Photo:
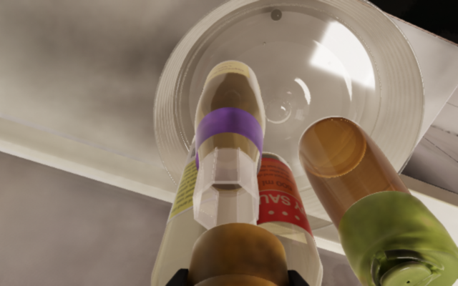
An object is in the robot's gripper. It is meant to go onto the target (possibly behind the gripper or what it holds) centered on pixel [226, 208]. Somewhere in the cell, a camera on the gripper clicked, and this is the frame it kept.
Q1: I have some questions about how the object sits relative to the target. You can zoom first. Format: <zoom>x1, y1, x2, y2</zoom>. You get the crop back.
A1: <zoom>170, 116, 340, 286</zoom>
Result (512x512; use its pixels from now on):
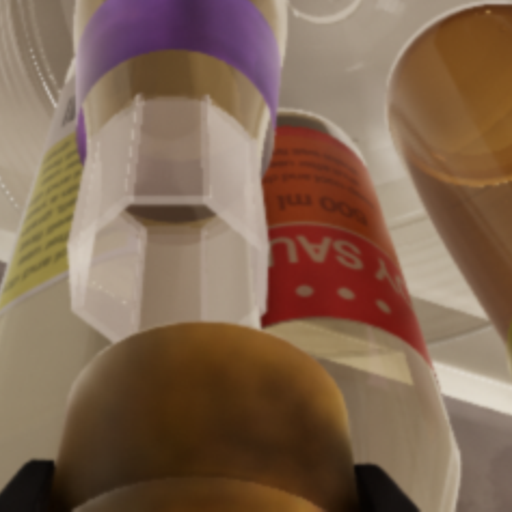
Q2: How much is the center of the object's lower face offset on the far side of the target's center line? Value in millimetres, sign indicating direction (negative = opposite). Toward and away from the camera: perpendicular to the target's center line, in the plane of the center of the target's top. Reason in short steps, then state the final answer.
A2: Leading end at (205, 418), target at (168, 279)
Gap along the axis ≈ 16.5 mm
Pushed straight on, it lands at (204, 328)
Its miss has a component of 47.7 px further from the camera
Scale that way ≈ 5.86 px/mm
Offset = 47.7 / 5.86 = 8.1 mm
Answer: 8.1
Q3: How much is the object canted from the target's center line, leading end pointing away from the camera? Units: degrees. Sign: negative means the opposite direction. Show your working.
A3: If it were straight, the object would be seen about 45° from end-on
It's seen about 51° from end-on
Its tail end leans 51 - 45 = 6° further from the camera, so its leading end points nearer to the camera
Answer: -6
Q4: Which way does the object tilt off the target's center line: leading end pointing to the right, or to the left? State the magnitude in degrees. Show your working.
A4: Leading end at (205, 418)
10 mm back along its center line: (204, 491)
If it were straight, that would be at (206, 486)
The difference has a component of 1.5 px to the left
At about 8.94 px/mm, that's 1.5 / 8.94 = 0.2 mm
Its tail end leans asin(0.2 / 10) = 1° that way, so its leading end points to the right
Answer: right, 1 degree
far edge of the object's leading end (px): (202, 506)
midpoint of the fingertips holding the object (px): (202, 504)
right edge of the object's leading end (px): (345, 424)
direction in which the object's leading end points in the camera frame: [0.04, -0.51, 0.86]
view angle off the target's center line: 38 degrees
